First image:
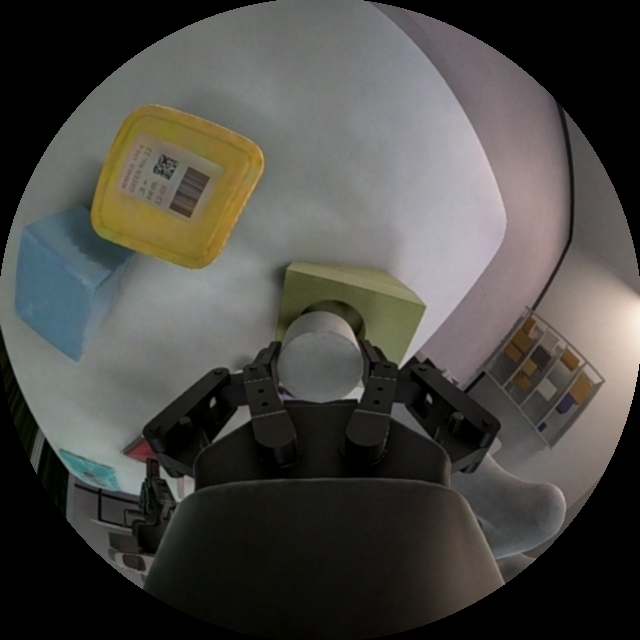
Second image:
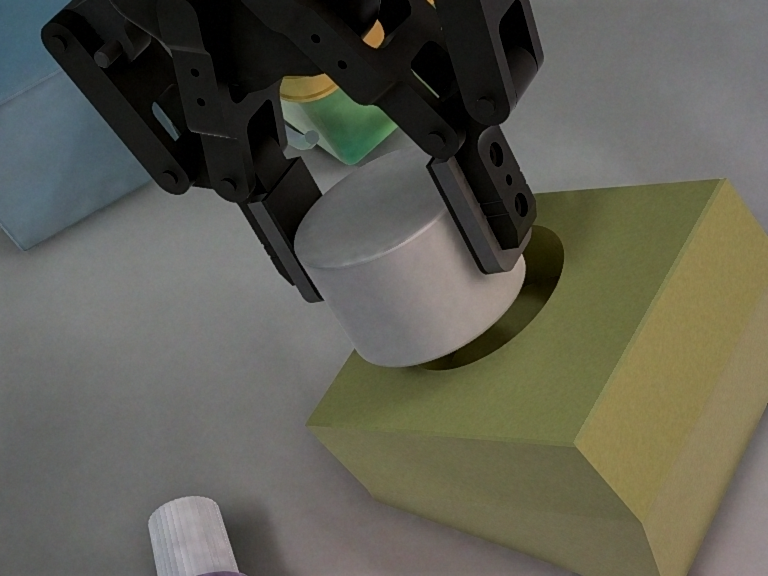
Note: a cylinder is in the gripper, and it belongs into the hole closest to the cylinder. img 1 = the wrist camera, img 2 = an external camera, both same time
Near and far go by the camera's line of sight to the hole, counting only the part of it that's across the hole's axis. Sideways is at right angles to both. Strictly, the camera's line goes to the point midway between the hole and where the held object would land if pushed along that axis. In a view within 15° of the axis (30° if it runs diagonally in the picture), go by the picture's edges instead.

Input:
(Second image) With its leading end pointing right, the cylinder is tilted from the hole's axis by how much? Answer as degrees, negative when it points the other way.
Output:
-9
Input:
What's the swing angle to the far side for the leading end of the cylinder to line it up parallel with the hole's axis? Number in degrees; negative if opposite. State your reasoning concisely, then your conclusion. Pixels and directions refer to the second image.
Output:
Leading end at [439, 303]
30 mm back along its center line: [391, 222]
If it were straight, that would be at [378, 232]
The difference has a component of 0.1 px to the far side
At about 1.67 px/mm, that's 0.1 / 1.67 = 0.1 mm
Its back end leans asin(0.1 / 30) = 0° that way
=> 0
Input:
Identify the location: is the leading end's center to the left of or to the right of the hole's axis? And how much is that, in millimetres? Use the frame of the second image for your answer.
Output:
10.5 mm left
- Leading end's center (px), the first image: [319, 344]
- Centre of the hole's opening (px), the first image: [330, 332]
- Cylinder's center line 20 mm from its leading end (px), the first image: [320, 357]
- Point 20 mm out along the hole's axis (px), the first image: [328, 346]
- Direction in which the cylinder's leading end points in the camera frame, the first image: [-0.02, -0.33, 0.94]
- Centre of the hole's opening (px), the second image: [481, 295]
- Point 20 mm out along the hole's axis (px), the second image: [442, 248]
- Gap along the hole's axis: 6.6 mm
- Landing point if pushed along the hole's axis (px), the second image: [453, 319]
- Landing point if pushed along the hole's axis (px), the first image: [320, 340]
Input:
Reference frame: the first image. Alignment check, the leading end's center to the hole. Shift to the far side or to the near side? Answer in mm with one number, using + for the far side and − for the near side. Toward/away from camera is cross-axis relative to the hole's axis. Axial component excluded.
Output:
-7.9
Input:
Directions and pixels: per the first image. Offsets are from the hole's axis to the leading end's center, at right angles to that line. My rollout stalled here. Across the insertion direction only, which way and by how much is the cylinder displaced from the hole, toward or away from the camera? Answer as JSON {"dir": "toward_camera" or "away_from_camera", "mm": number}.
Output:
{"dir": "away_from_camera", "mm": 7.9}
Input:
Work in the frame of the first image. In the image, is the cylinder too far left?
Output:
Yes
